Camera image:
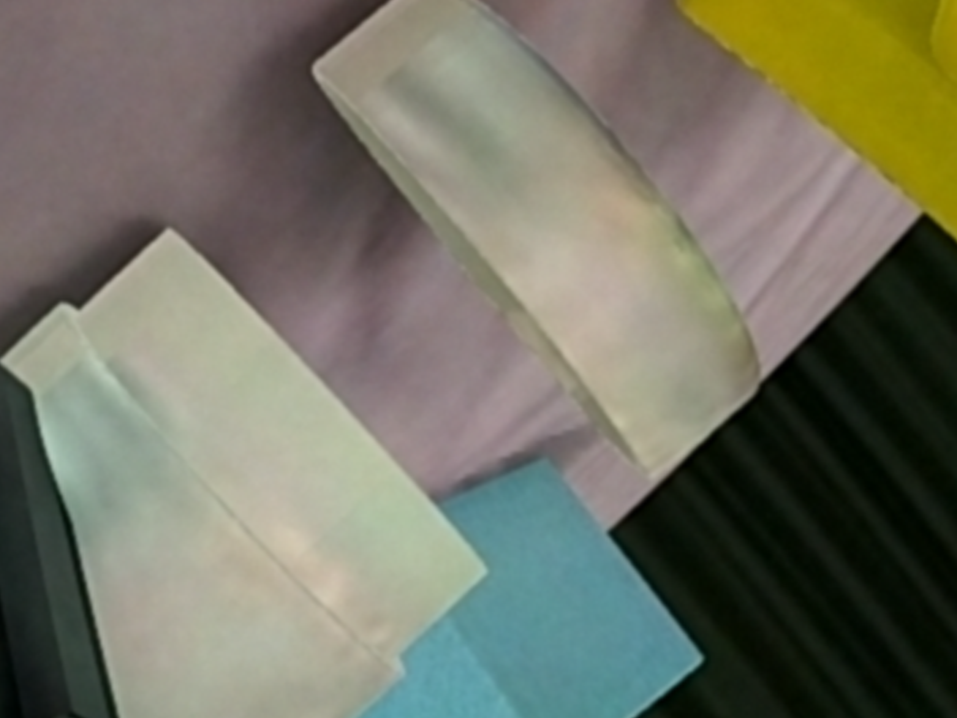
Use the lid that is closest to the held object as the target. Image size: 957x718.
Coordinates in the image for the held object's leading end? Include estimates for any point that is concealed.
(327, 400)

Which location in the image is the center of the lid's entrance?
(480, 274)

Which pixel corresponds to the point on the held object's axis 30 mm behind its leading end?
(107, 602)

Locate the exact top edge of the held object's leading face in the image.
(170, 231)

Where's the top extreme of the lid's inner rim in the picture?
(320, 83)

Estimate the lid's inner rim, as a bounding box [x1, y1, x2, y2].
[320, 81, 638, 468]

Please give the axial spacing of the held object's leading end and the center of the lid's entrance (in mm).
19.4 mm

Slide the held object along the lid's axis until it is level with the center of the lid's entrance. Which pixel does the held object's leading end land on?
(479, 276)

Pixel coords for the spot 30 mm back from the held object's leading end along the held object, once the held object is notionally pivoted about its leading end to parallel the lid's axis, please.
(103, 580)

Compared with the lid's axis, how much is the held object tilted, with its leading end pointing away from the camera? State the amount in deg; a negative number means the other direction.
+8

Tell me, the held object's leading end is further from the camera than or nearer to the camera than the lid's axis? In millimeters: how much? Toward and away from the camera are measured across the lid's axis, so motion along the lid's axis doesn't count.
Hard to tell from this view: somewhere between 15.0 mm nearer and 10.0 mm further. I'd look again from closer, or from another side.

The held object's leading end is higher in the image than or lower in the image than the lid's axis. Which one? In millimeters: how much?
lower, 0.1 mm

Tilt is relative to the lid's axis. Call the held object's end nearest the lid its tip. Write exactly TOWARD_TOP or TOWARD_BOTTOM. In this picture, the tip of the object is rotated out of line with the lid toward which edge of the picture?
TOWARD_TOP

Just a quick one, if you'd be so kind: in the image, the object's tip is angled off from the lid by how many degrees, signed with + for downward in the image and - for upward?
-4°
